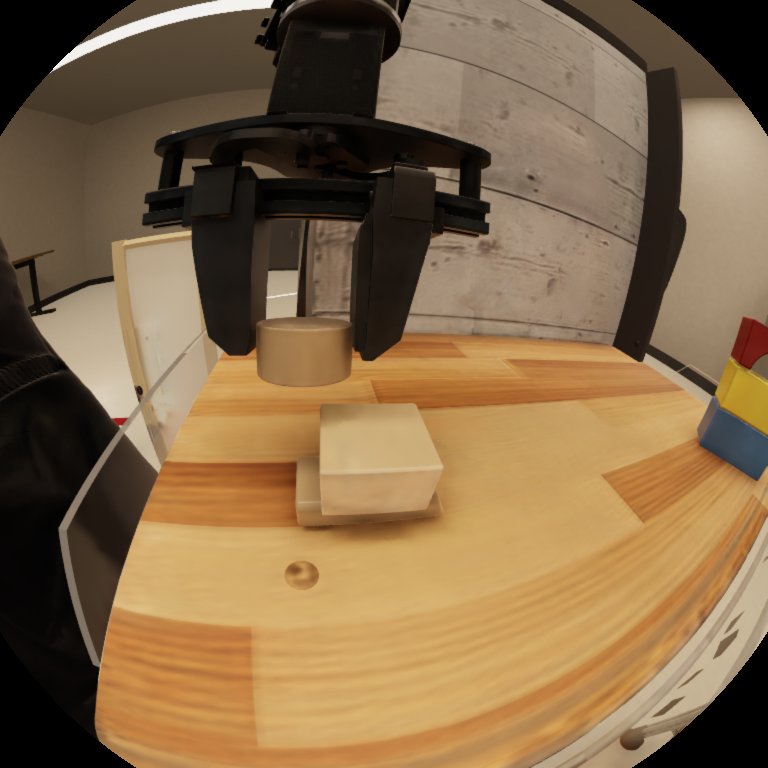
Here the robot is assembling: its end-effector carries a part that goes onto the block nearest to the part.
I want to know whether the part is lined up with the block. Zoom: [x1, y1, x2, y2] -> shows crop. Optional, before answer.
[110, 180, 500, 570]
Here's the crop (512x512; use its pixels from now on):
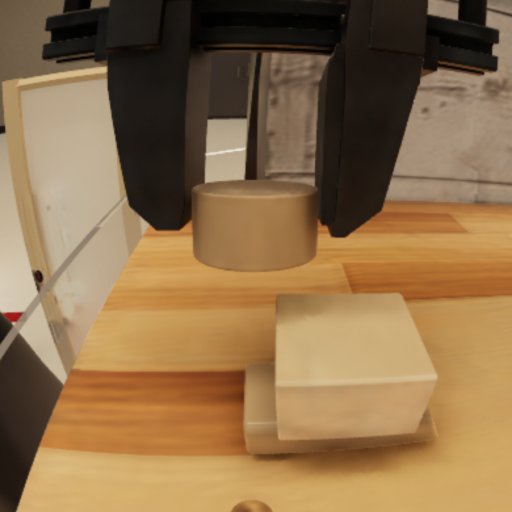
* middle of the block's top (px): (348, 330)
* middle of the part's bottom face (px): (254, 252)
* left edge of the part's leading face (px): (195, 251)
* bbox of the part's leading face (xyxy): [193, 237, 316, 272]
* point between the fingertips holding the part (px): (254, 226)
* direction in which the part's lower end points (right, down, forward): [-0.07, 0.95, 0.30]
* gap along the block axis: 9 mm
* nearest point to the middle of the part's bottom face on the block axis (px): (352, 291)
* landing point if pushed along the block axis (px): (256, 289)

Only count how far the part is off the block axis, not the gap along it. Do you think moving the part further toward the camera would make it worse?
No

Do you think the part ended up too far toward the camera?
No

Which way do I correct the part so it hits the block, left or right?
right

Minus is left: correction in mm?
20 mm

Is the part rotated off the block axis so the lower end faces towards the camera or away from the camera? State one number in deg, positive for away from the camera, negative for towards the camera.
-10

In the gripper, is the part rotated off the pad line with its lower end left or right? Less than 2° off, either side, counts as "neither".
neither
